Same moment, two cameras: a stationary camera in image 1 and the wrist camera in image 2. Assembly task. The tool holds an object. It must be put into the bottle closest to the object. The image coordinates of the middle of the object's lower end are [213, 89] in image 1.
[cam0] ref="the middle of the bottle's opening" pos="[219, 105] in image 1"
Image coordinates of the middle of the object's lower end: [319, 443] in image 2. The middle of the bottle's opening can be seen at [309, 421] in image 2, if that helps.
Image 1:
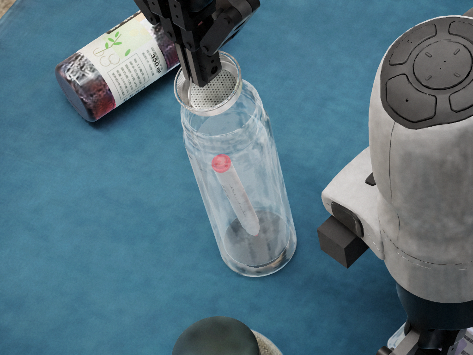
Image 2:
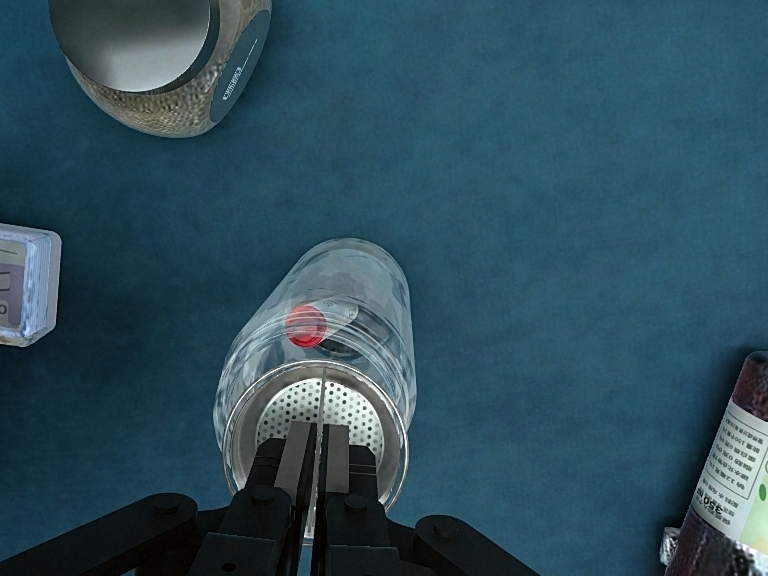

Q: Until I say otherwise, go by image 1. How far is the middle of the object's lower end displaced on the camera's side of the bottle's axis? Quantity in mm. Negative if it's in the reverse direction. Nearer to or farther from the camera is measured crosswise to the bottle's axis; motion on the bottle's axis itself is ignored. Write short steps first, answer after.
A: Image 1: leading end at [213, 89], bottle at [219, 105]
Image 2: leading end at [319, 443], bottle at [309, 421]
Let g be the gap along the axis, d the offset away from image 1's camera, and s the offset to the right in image 1
s ≈ -1.7 mm
In image 1 it looks 12.5 mm out along the axis: 0.67 g + 0.75 d = 12.5
In image 2 it looks 4.9 mm across the axis (right is positive): 0.92 d - 0.39 s = 4.9
Solving: g = 13.5 mm, d = 4.6 mm
Answer: -4.6
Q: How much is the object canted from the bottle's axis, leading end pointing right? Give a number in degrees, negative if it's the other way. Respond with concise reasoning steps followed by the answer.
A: Leading end at [213, 89]
10 mm back along its center line: [208, 82]
If it were straight, that would be at [210, 80]
The difference has a component of 2.4 px left
At about 1.39 px/mm, that's 2.4 / 1.39 = 1.7 mm
Its tail end leans asin(1.7 / 10) = 10° that way, so its leading end points right
Answer: 10
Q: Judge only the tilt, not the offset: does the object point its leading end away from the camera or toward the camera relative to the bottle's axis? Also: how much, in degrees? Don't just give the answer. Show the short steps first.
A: If it were straight, the object would be seen about 43° from end-on
It's seen about 36° from end-on
Its tail end leans 43 - 36 = 7° toward the camera, so its leading end points away from the camera
Answer: Away, 7 degrees
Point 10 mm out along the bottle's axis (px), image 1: [217, 97]
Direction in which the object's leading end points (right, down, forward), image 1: [0.30, 0.43, 0.85]
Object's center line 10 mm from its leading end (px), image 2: [316, 450]
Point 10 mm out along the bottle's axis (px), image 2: [305, 433]
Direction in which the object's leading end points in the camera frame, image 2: [0.01, 0.03, 1.00]
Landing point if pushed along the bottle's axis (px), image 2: [324, 426]
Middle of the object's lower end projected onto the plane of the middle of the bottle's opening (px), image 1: [216, 102]
